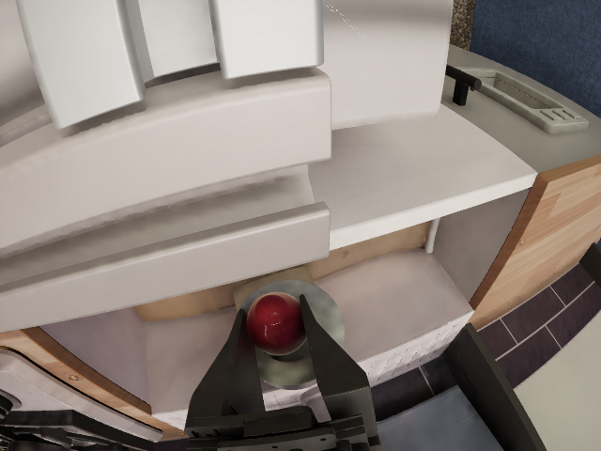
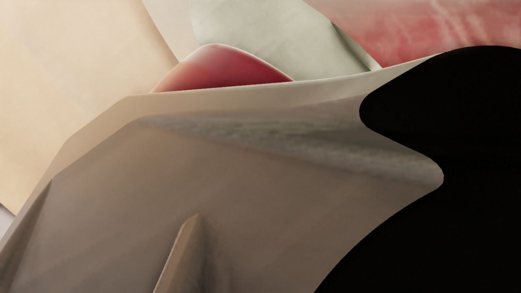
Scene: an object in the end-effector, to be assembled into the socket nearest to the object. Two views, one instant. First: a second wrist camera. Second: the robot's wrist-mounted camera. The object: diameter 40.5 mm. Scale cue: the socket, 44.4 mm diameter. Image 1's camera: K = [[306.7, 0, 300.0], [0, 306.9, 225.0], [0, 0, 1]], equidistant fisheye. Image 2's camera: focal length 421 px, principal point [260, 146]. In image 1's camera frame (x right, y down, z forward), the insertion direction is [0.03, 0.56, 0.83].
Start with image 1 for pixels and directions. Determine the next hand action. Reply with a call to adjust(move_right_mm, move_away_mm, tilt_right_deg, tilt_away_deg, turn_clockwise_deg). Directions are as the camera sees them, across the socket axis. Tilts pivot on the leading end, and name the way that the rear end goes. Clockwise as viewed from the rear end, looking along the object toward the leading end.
adjust(4.8, -3.3, 2, 0, 0)
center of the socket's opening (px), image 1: [288, 329]
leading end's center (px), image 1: [279, 326]
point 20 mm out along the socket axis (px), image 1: [285, 321]
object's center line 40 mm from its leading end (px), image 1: [270, 308]
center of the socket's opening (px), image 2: [304, 120]
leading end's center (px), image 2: [300, 147]
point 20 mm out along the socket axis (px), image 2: [195, 227]
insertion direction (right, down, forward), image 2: [0.69, -0.68, 0.23]
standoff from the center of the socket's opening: 1.4 mm
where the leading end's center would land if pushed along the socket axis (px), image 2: [306, 140]
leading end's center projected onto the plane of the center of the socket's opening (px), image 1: [279, 327]
